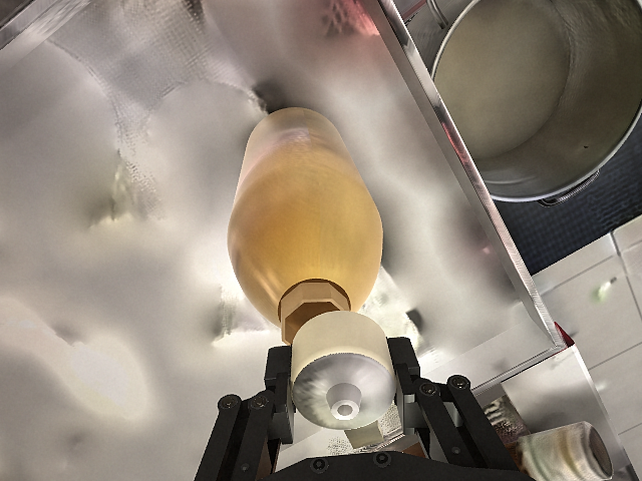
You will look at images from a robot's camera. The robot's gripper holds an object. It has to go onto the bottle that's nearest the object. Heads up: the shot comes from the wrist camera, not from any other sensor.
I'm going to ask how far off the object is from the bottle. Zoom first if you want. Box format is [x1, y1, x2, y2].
[200, 210, 430, 440]
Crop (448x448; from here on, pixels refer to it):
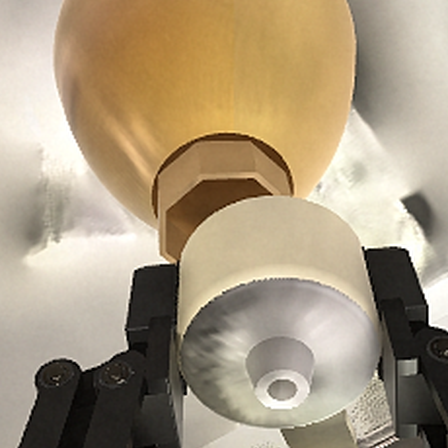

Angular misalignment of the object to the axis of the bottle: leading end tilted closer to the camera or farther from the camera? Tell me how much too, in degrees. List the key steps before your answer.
Leading end at [272, 270]
30 mm back along its center line: [281, 385]
If it were straight, that would be at [296, 385]
The difference has a component of 2.7 px closer to the camera
At about 4.39 px/mm, that's 2.7 / 4.39 = 0.6 mm
Its back end leans asin(0.6 / 30) = 1° that way, so its leading end points farther from the camera
So: 1 deg farther

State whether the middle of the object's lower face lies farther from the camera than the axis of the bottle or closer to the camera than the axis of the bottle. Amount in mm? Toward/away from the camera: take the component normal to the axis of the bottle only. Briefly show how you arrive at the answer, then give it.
Leading end at [272, 270], bottle at [226, 230]
Gap along the axis ≈ 18.8 mm
Pushed straight on, it lands at [260, 214]
Its miss has a component of 9.7 px closer to the camera
Scale that way ≈ 3.77 px/mm
Offset = 9.7 / 3.77 = 2.6 mm
So: 2.6 mm closer

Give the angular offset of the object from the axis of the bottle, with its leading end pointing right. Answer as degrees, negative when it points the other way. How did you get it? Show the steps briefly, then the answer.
Leading end at [272, 270]
30 mm back along its center line: [281, 385]
If it were straight, that would be at [296, 385]
The difference has a component of 15.0 px left
At about 5.96 px/mm, that's 15.0 / 5.96 = 2.5 mm
Its back end leans asin(2.5 / 30) = 5° that way, so its leading end points right
So: +5
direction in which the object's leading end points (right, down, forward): [-0.01, -0.43, 0.90]
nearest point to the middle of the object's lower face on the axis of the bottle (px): [235, 287]
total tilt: 5 deg
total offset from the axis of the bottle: 8.3 mm
